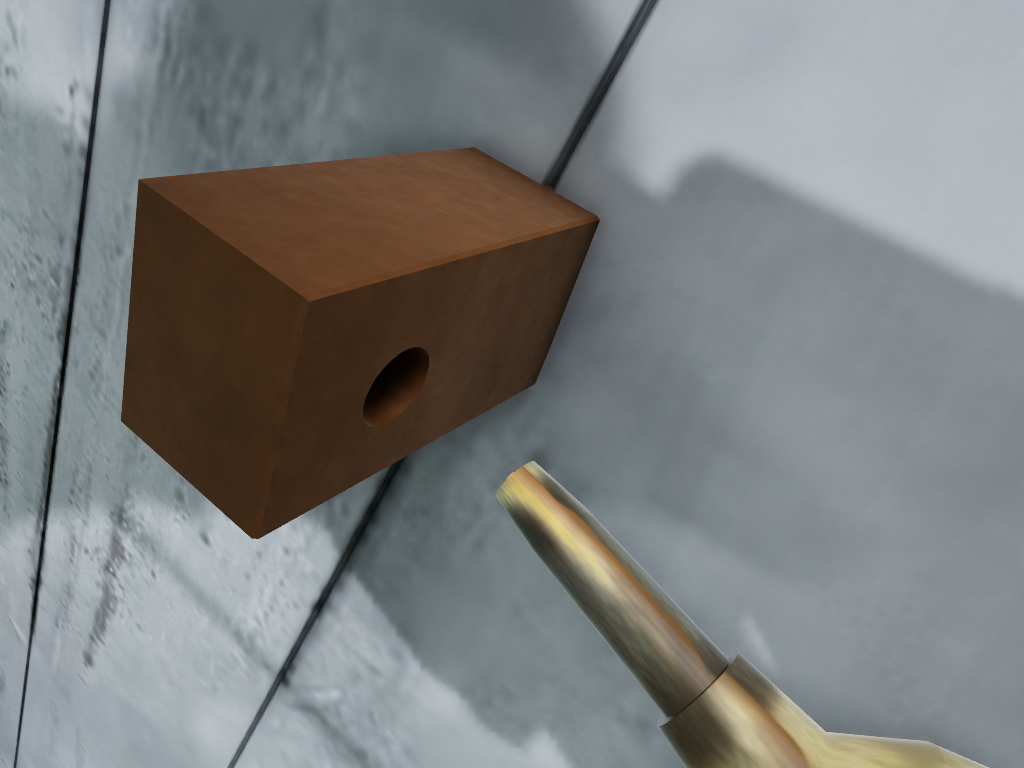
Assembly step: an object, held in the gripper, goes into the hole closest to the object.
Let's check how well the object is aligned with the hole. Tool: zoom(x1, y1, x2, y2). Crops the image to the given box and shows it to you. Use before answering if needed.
zoom(180, 248, 700, 768)
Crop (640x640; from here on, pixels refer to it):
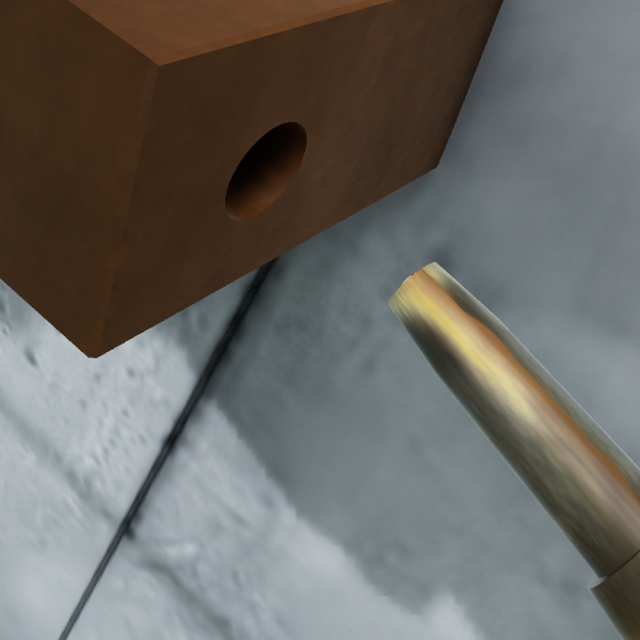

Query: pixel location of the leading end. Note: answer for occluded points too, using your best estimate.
[407, 277]

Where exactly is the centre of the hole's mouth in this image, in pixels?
[267, 171]

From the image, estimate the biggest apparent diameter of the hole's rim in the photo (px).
116

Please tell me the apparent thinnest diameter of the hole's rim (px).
52

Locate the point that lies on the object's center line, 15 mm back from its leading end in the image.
[521, 410]

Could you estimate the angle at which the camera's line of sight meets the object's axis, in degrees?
77

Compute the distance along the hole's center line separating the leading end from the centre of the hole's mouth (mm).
13.7

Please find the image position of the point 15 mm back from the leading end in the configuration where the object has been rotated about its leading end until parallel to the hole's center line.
[547, 379]

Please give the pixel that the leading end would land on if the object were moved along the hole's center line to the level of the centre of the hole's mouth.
[293, 194]

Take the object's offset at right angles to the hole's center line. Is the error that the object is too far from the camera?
Yes

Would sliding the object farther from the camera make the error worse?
Yes

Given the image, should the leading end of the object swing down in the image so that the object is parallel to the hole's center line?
yes

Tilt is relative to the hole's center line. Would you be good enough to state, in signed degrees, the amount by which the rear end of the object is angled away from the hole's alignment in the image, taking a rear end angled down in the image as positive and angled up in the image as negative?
+13°
